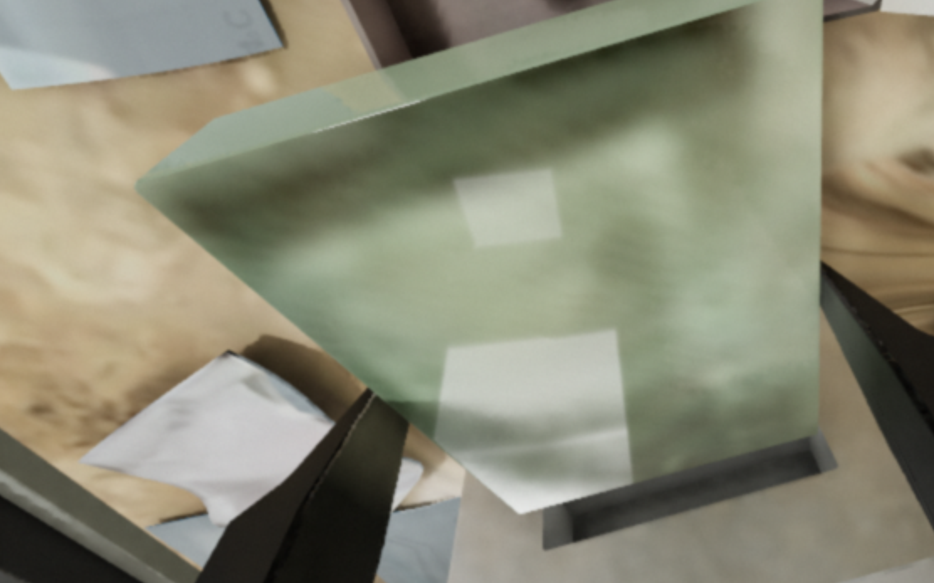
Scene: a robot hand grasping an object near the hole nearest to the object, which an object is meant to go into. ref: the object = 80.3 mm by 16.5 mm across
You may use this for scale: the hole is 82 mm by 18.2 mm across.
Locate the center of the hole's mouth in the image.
(683, 474)
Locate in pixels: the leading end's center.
(661, 443)
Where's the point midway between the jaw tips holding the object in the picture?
(602, 286)
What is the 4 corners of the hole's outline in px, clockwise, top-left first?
(543, 479), (808, 404), (839, 467), (542, 551)
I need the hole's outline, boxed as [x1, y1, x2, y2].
[542, 404, 839, 551]
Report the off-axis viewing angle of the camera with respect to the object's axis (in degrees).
25°
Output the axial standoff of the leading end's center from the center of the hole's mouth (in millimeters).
13.6 mm
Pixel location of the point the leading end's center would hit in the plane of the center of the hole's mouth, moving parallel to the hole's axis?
(671, 466)
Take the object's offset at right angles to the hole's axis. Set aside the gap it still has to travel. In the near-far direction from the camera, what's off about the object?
It's too far from the camera.
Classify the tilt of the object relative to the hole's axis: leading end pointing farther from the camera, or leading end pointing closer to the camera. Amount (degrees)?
farther, 4°
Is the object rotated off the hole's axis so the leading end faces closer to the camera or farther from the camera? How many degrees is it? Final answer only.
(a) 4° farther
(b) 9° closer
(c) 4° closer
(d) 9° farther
a
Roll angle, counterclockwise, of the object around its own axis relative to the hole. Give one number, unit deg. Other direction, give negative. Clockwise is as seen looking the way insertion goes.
-1
